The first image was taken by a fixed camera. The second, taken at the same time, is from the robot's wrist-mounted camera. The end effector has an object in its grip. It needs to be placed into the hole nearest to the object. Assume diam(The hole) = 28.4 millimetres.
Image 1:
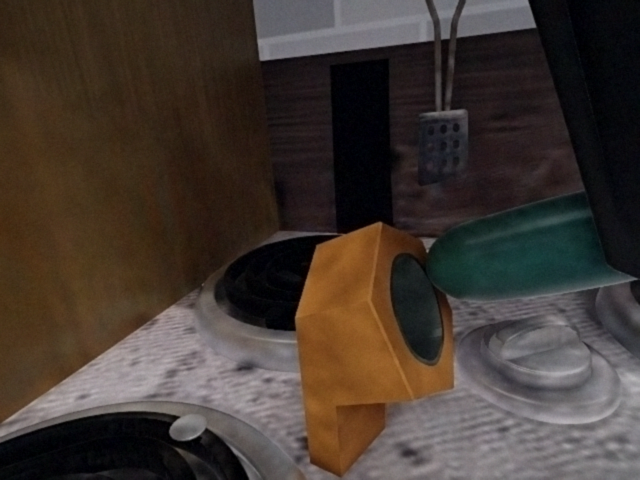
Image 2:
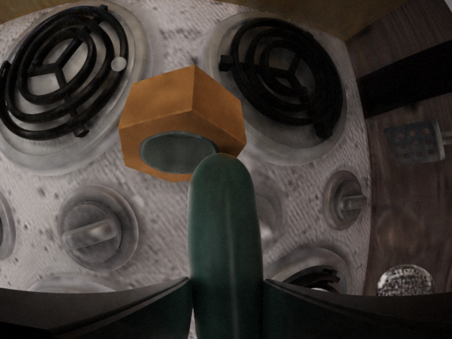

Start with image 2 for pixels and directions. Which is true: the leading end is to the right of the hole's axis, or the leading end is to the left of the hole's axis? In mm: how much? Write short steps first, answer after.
Leading end at (219, 155), hole at (179, 156)
Gap along the axis ≈ 0.7 mm
Pushed straight in, it lands at (219, 154)
Its miss has a component of 40.4 px to the right
Scale that way ≈ 2.66 px/mm
Offset = 40.4 / 2.66 = 15.2 mm
So: Right, 15.2 mm

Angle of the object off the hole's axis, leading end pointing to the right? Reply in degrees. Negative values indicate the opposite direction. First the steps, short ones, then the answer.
Leading end at (219, 155)
50 mm back along its center line: (228, 297)
If it were straight, that would be at (228, 299)
The difference has a component of 1.6 px to the right
At about 3.21 px/mm, that's 1.6 / 3.21 = 0.5 mm
Its rear end leans asin(0.5 / 50) = 1° that way, so its leading end points to the left
So: -1

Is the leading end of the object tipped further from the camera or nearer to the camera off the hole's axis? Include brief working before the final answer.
If it were straight, the object would be seen about 59° from end-on
It's seen about 62° from end-on
Its rear end leans 62 - 59 = 3° further from the camera, so its leading end points nearer to the camera
So: Nearer

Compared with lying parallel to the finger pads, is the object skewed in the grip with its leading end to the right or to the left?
Left
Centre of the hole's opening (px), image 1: (419, 306)
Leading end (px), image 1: (427, 270)
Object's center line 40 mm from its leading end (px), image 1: (583, 237)
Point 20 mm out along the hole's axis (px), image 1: (494, 290)
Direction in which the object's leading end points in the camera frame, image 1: [-0.81, 0.25, 0.54]
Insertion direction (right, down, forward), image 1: [-0.77, 0.29, 0.56]
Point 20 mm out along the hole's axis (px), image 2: (176, 207)
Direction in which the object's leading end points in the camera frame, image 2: [-0.06, -0.91, 0.40]
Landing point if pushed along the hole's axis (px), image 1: (425, 271)

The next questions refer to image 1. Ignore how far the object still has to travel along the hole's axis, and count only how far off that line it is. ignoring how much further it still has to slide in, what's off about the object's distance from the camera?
it's too far

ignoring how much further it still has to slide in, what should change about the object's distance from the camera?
make it closer
